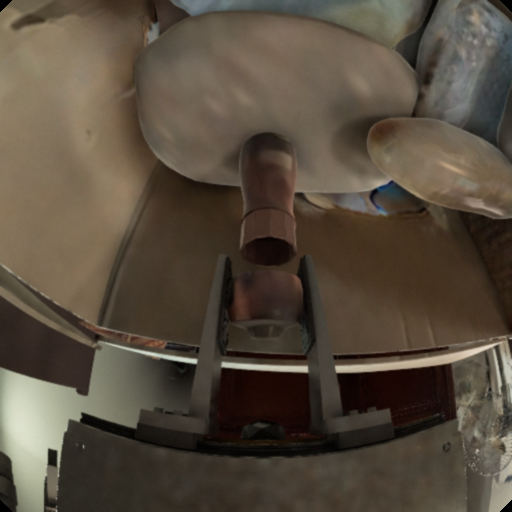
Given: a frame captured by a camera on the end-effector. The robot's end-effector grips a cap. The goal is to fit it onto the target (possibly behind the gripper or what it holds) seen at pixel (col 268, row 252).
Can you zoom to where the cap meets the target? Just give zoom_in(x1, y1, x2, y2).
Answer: zoom_in(180, 210, 350, 380)
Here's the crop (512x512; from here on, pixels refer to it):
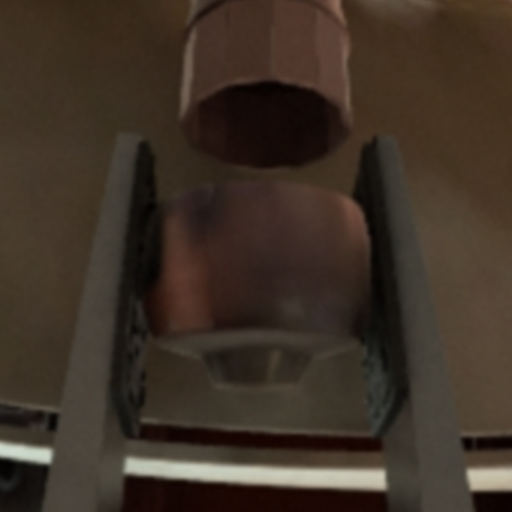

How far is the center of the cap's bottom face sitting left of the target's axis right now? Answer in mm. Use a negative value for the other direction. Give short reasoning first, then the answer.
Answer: Leading end at (257, 220), target at (266, 129)
Gap along the axis ≈ 21.4 mm
Pushed straight on, it lands at (258, 123)
Its miss has a component of 7.9 px left
Scale that way ≈ 5.01 px/mm
Offset = 7.9 / 5.01 = 1.6 mm
Final answer: 1.6

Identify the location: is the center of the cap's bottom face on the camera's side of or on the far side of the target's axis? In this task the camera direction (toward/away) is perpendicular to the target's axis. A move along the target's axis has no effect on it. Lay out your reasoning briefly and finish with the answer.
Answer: Leading end at (257, 220), target at (266, 129)
Gap along the axis ≈ 21.4 mm
Pushed straight on, it lands at (258, 123)
Its miss has a component of 5.5 px towards the camera
Scale that way ≈ 2.81 px/mm
Offset = 5.5 / 2.81 = 2.0 mm
Final answer: camera's side

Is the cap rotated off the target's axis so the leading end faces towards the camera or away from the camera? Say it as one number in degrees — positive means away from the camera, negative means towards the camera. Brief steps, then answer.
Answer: If it were straight, the cap would be seen about 63° from end-on
It's seen about 71° from end-on
Its back end leans 71 - 63 = 8° away from the camera, so its leading end points towards the camera
Final answer: -8

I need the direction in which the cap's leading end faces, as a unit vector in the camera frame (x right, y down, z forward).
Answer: [0.02, -0.90, 0.43]

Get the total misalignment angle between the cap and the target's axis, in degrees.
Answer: 8
